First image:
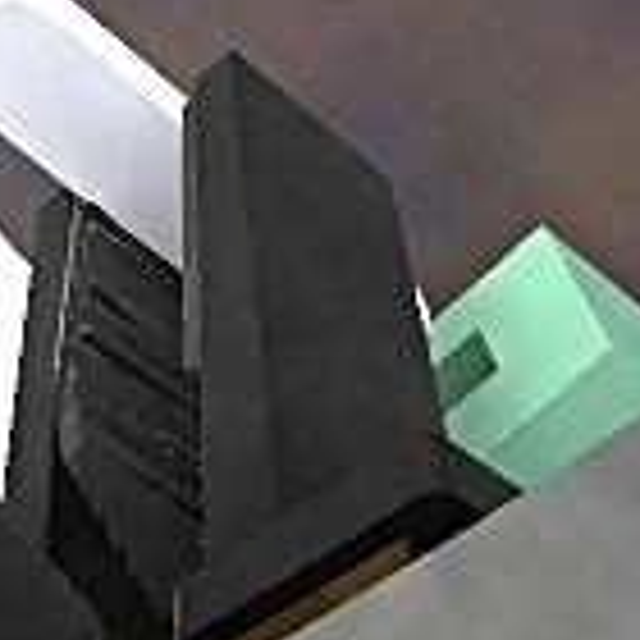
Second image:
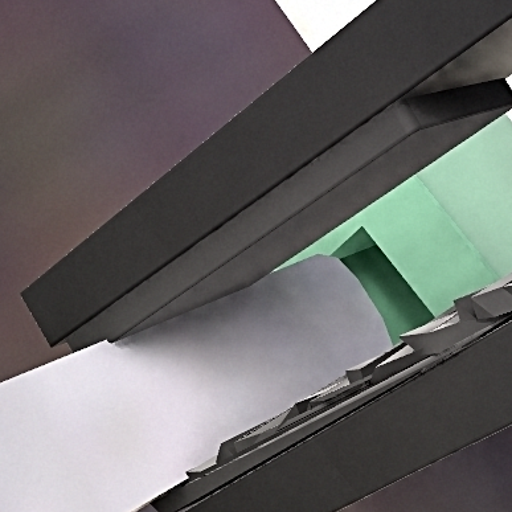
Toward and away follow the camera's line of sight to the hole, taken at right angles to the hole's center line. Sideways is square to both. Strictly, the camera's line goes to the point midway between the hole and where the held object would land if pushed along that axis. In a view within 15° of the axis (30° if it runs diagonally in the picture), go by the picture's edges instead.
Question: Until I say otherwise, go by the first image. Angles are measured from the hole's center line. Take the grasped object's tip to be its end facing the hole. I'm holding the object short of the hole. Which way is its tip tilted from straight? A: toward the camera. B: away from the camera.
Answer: A

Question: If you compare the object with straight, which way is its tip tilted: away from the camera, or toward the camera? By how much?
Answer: Toward the camera, 4 degrees

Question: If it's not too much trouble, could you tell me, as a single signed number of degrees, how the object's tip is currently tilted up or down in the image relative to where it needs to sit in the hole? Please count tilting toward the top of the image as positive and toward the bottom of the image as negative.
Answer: -2°

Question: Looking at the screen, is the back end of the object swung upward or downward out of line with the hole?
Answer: upward

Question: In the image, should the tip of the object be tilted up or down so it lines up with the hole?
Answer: up

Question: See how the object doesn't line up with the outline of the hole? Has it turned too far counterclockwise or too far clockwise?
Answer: clockwise

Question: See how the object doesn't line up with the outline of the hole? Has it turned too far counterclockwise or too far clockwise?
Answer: clockwise

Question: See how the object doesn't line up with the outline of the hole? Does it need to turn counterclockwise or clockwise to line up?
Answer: counterclockwise

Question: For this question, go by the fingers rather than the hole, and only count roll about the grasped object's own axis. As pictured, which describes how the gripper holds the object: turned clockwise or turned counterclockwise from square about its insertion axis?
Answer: It's held turned counterclockwise from square.

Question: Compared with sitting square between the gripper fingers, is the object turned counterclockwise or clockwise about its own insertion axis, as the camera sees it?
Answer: Counterclockwise

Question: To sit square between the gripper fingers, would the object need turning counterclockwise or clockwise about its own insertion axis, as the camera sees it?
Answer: Clockwise
